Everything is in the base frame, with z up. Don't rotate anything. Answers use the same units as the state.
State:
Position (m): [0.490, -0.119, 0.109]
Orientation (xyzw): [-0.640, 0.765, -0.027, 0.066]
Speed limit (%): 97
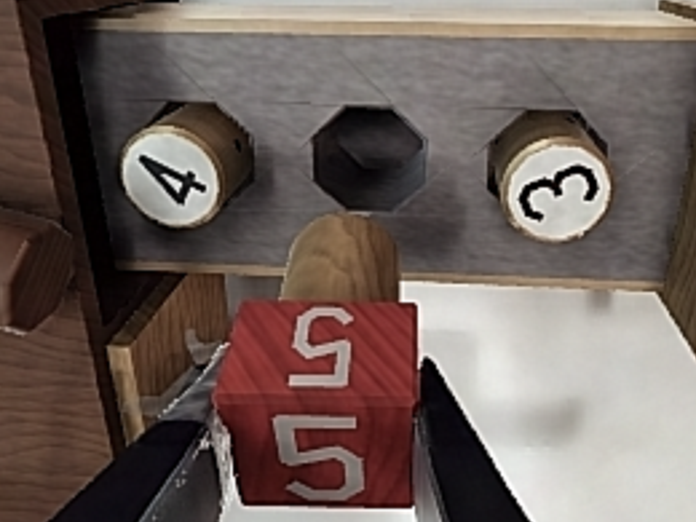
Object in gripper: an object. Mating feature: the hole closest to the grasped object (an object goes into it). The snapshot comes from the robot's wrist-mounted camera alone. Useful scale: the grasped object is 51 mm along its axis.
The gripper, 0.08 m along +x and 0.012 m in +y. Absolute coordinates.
[0.570, -0.107, 0.109]
